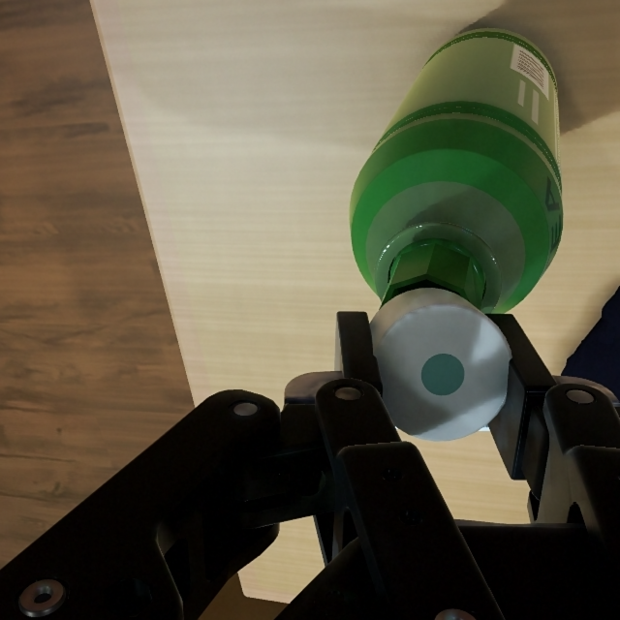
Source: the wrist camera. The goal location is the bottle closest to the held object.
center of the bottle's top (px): (426, 318)
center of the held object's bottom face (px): (425, 350)
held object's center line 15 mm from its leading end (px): (437, 367)
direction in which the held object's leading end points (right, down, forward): [-0.01, -0.19, 0.98]
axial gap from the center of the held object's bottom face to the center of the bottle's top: 10 mm
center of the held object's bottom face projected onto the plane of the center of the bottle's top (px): (431, 328)
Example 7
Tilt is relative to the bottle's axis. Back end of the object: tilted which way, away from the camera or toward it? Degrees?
Toward the camera, 23°
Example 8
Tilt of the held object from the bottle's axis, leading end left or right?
left
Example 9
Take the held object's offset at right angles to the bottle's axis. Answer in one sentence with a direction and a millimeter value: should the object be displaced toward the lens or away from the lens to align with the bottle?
It should be displaced 2 mm toward the lens.
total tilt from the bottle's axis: 26°
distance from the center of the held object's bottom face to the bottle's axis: 3 mm
